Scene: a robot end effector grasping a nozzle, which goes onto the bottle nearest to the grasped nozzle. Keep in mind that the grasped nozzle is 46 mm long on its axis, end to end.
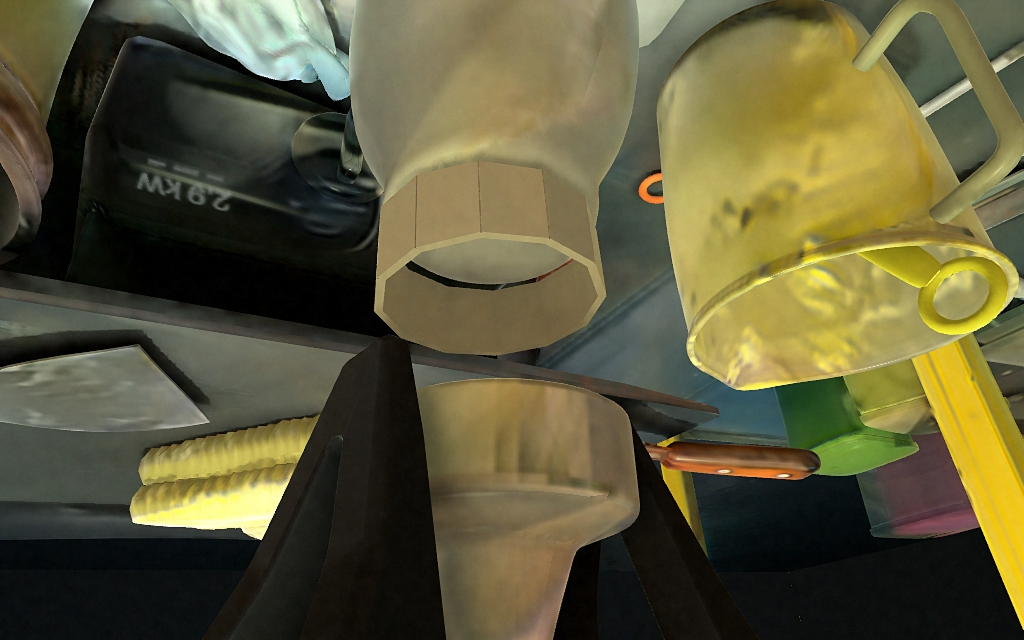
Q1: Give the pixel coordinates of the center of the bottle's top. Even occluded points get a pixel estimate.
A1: (489, 303)

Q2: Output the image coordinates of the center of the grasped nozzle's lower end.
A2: (497, 426)

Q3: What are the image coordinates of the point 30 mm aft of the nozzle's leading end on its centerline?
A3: (507, 622)

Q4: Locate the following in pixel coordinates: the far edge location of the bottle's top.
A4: (492, 355)

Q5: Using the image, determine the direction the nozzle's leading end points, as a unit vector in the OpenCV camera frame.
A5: [-0.06, -0.86, 0.51]

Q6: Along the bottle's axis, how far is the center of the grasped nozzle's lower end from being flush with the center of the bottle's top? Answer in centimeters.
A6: 1.8 cm

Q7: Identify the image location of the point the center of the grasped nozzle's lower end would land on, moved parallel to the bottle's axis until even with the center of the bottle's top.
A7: (492, 332)

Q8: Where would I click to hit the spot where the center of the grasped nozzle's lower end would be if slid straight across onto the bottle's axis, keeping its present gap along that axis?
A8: (494, 403)

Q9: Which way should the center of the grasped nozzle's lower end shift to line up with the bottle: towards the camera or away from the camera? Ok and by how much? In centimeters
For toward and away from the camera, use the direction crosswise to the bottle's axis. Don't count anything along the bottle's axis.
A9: Towards, 1.0 cm

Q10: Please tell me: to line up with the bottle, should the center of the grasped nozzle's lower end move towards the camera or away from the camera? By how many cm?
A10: Towards, 1.0 cm

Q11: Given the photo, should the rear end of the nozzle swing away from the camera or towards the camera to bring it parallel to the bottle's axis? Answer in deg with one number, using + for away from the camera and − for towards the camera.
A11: 1
